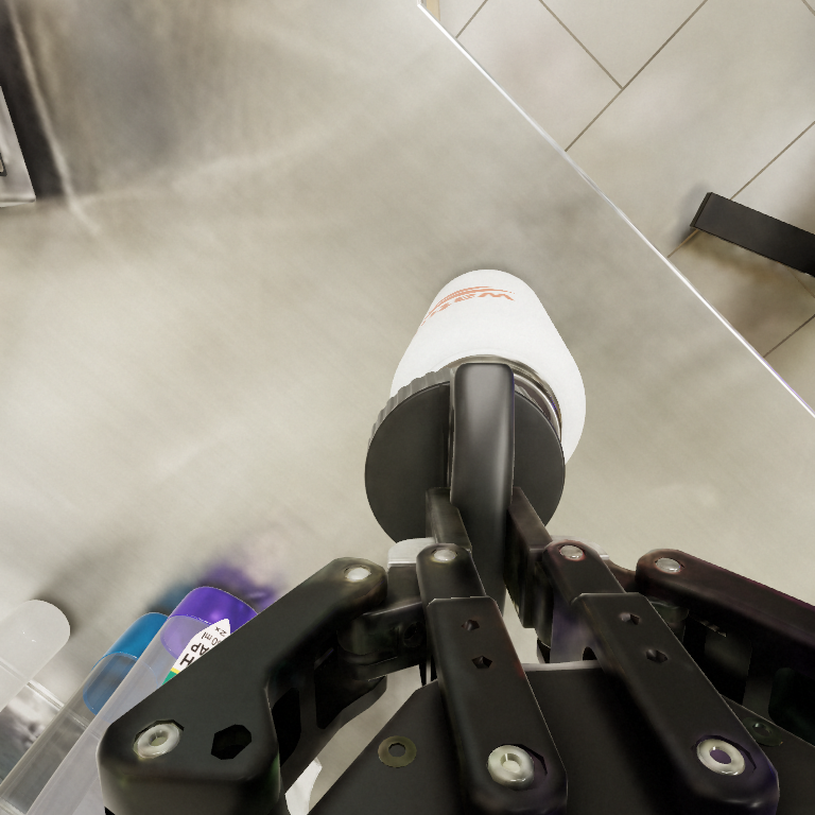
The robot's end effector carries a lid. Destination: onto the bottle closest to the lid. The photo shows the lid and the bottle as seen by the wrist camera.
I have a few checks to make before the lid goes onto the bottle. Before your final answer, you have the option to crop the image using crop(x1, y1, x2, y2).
crop(250, 270, 590, 610)
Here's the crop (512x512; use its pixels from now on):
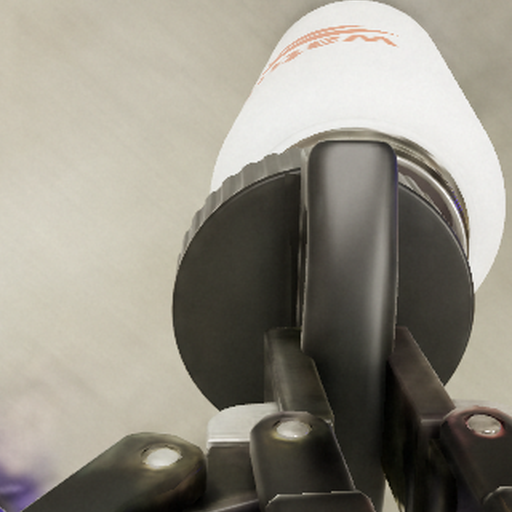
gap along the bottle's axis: 21.8 mm

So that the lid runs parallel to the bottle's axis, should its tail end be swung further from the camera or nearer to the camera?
further

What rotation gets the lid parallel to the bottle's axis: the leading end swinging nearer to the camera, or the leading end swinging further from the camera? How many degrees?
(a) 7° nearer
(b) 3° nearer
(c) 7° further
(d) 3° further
b
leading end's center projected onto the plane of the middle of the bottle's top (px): (318, 249)
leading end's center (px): (315, 282)
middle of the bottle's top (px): (354, 255)
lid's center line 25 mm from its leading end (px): (325, 321)
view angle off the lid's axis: 21°

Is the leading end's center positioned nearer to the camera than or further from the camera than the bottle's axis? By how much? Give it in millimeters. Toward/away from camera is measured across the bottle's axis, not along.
1.2 mm nearer
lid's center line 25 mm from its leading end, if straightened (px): (310, 327)

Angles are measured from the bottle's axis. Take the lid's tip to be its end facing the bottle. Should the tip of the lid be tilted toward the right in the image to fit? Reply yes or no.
yes

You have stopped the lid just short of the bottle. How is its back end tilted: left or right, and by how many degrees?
Right, 7°
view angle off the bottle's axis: 22°
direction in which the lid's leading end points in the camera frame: [-0.01, -0.27, 0.96]
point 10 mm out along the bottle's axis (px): (354, 270)
